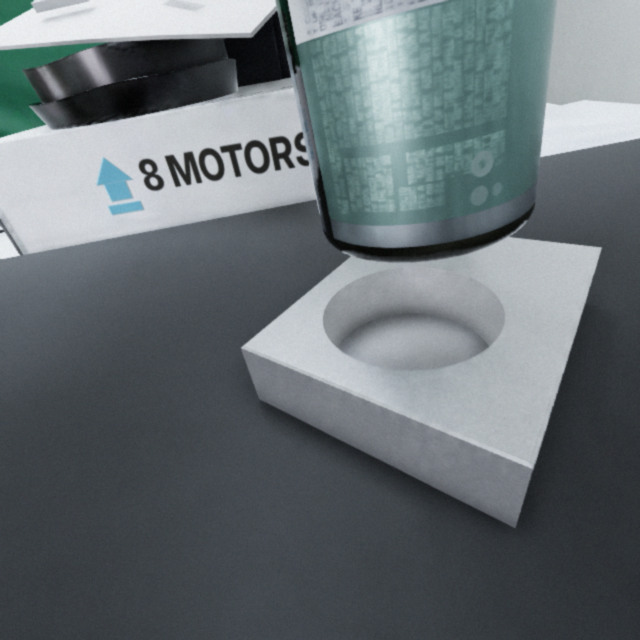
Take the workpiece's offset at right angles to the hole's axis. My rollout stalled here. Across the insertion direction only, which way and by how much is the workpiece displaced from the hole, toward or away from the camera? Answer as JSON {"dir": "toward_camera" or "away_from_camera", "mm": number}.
{"dir": "away_from_camera", "mm": 3.0}
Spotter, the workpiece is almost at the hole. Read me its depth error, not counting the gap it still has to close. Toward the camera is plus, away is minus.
-3.0 mm
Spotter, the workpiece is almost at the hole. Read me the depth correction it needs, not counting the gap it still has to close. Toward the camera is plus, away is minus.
+3.0 mm
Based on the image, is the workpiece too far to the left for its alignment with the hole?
No
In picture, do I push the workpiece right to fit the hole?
No
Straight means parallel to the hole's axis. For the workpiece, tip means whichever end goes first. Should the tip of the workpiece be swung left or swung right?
It should be swung left.
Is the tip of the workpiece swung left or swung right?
It's swung right.
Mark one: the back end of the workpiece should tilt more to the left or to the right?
right
